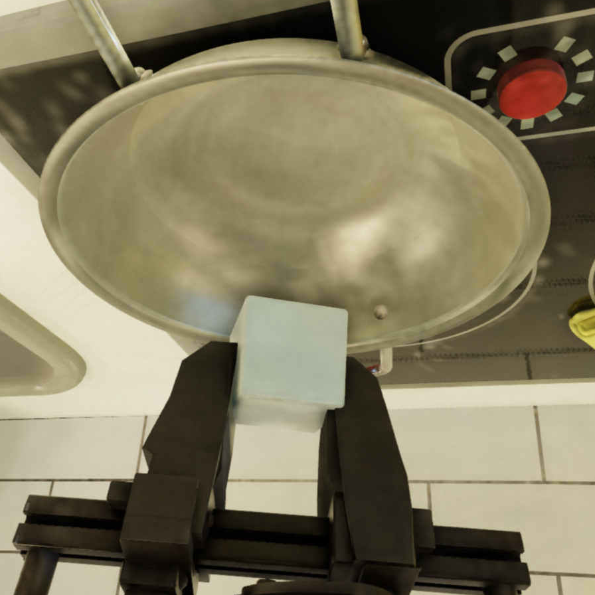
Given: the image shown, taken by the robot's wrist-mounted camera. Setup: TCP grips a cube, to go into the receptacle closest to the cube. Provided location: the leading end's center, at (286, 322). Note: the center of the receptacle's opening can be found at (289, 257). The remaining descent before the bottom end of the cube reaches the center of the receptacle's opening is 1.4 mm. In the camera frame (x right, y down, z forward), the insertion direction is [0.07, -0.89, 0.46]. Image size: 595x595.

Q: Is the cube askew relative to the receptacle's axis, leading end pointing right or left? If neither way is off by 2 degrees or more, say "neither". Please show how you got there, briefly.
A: Leading end at (286, 322)
20 mm back along its center line: (282, 401)
If it were straight, that would be at (282, 400)
The difference has a component of 0.3 px left
At about 4.36 px/mm, that's 0.3 / 4.36 = 0.1 mm
Its rear end leans asin(0.1 / 20) = 0° that way
=> neither
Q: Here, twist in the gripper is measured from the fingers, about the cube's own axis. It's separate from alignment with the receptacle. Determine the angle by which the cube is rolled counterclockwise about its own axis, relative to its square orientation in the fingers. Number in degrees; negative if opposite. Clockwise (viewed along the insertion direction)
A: -12
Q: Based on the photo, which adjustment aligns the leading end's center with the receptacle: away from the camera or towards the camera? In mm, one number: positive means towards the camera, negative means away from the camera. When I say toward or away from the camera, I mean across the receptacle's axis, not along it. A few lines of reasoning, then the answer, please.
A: Leading end at (286, 322), receptacle at (289, 257)
Gap along the axis ≈ 1.4 mm
Pushed straight in, it lands at (287, 317)
Its miss has a component of 60.0 px away from the camera
Scale that way ≈ 2.2 px/mm
Offset = 60.0 / 2.2 = 27.3 mm
=> 27.3
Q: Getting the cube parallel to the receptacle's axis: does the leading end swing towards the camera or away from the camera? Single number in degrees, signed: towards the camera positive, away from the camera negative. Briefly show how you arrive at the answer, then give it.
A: If it were straight, the cube would be seen about 63° from end-on
It's seen about 65° from end-on
Its rear end leans 65 - 63 = 2° away from the camera, so its leading end points towards the camera
=> -2
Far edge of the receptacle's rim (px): (284, 348)
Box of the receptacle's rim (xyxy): [59, 77, 531, 349]
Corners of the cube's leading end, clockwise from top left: (246, 292), (351, 308), (320, 348), (229, 335)
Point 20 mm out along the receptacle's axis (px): (284, 345)
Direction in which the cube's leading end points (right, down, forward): [0.07, -0.90, 0.43]
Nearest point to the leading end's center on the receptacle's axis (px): (289, 262)
